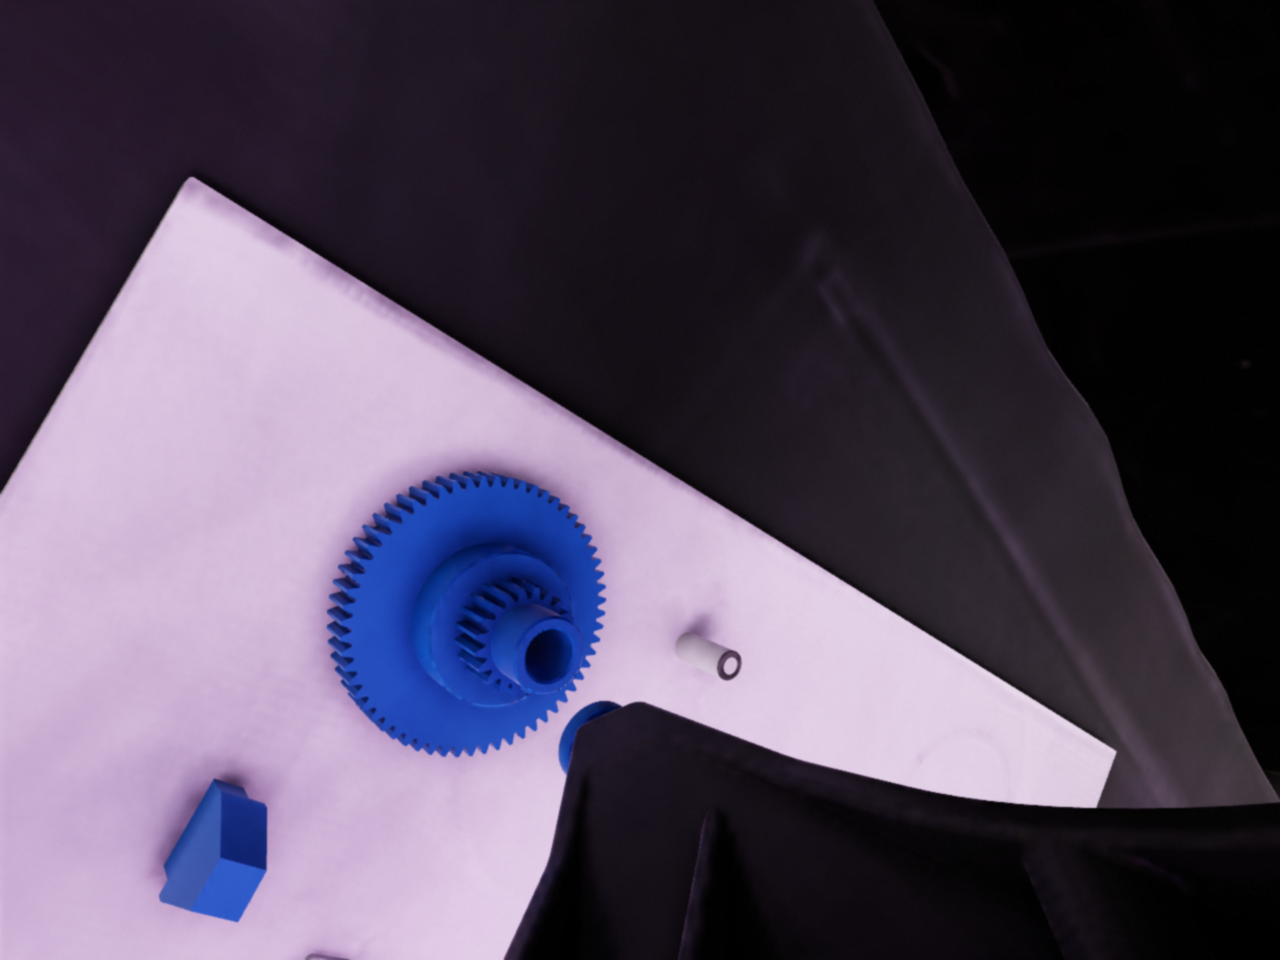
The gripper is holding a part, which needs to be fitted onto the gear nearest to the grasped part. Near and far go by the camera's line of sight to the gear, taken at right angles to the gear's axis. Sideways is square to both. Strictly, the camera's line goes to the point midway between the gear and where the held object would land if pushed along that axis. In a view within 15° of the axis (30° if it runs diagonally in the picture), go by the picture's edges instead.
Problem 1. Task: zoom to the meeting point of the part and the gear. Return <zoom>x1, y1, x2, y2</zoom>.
<zoom>420, 580, 670, 830</zoom>
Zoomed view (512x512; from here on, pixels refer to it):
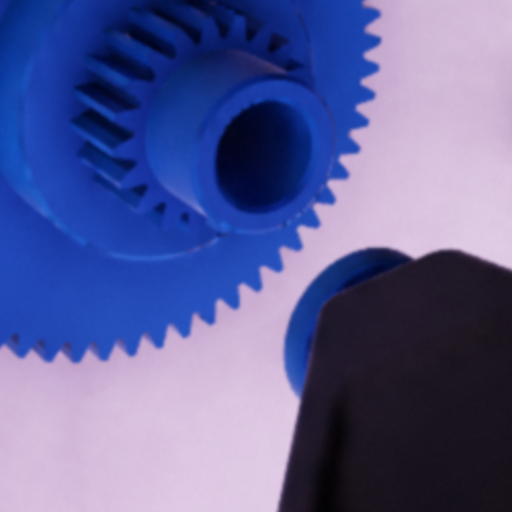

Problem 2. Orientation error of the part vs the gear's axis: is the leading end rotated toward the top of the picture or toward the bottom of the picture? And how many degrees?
1° up
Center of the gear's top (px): (267, 155)
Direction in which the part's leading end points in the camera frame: [-0.54, -0.14, 0.83]
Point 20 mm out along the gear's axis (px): (379, 220)
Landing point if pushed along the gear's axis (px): (229, 242)
